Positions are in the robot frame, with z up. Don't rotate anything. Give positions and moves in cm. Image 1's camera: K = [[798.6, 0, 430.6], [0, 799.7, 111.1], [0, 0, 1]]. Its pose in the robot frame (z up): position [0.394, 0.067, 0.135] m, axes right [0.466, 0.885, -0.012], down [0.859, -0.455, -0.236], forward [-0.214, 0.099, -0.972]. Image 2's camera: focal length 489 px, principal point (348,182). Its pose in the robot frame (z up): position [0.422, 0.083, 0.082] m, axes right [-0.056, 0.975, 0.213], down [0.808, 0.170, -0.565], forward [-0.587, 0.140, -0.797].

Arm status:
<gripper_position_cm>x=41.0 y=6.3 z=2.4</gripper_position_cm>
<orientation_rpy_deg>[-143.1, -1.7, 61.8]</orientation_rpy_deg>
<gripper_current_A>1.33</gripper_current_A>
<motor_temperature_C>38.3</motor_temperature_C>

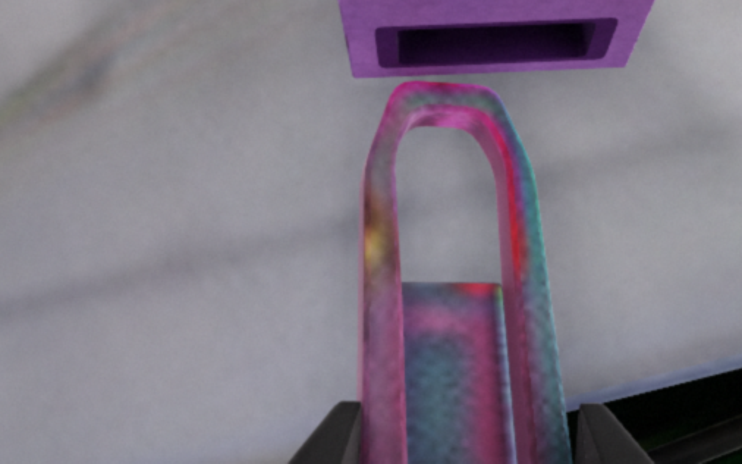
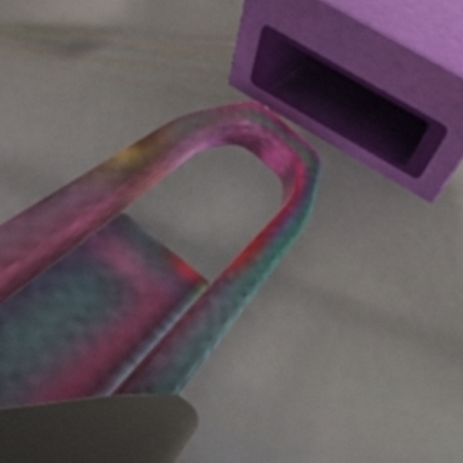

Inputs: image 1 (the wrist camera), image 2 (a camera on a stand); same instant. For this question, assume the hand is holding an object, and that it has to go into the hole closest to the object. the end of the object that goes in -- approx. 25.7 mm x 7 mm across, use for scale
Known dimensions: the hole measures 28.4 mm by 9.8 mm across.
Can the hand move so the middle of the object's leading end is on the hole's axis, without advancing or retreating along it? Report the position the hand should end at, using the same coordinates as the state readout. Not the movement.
x=41.1 y=7.1 z=3.6
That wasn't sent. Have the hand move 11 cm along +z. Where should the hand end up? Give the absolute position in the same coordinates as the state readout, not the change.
x=41.0 y=6.3 z=13.4
